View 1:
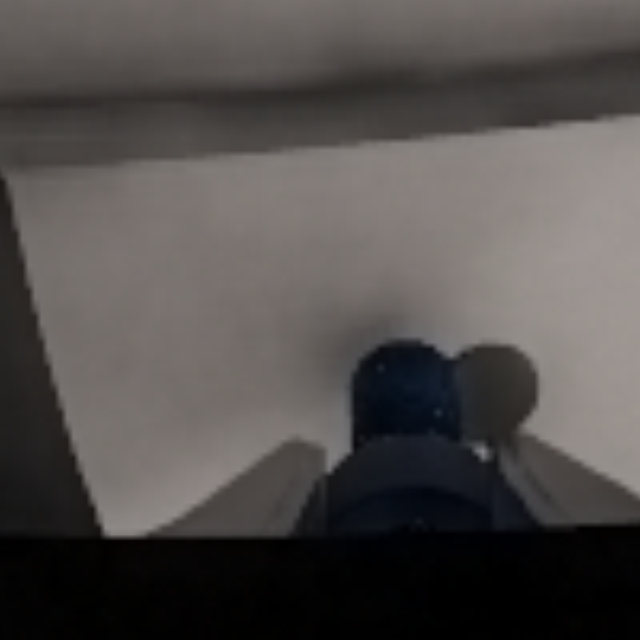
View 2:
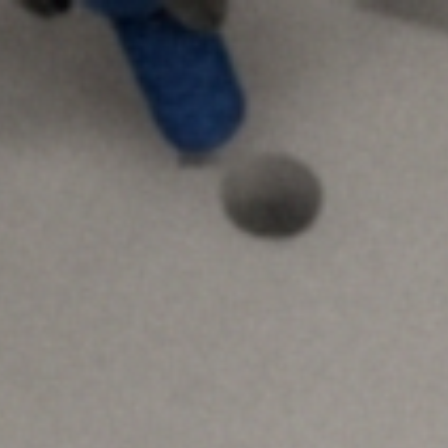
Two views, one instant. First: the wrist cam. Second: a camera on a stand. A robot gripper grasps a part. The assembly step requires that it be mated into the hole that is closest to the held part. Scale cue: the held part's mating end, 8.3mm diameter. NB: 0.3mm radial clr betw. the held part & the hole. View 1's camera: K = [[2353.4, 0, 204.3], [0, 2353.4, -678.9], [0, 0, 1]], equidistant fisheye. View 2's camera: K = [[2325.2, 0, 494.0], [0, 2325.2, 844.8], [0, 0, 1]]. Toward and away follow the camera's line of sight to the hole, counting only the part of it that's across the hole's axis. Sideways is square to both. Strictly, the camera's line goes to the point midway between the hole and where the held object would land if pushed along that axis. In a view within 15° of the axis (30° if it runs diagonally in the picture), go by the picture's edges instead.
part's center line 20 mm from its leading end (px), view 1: (410, 508)
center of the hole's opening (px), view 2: (271, 195)
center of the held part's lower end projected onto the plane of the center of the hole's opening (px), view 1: (390, 366)
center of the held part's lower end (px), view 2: (202, 115)
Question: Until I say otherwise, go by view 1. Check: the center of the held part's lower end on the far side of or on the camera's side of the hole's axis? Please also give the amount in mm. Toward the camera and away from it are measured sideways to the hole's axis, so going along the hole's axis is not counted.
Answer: camera's side, 7 mm
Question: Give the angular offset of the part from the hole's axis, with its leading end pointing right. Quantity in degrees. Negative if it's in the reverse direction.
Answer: +13
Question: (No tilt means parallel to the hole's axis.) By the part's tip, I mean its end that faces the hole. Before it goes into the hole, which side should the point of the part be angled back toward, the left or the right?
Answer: It should be angled back toward the left.
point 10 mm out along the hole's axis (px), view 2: (273, 130)
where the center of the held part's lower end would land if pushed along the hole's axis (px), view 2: (203, 137)
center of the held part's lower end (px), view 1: (403, 384)
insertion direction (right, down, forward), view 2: [-0.10, 0.30, 0.95]
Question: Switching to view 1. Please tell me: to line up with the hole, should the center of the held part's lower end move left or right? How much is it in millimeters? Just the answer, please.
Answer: right, 5 mm
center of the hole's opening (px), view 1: (484, 395)
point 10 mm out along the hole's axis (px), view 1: (527, 448)
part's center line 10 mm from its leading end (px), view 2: (171, 40)
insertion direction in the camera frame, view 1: [-0.21, 0.00, 0.98]
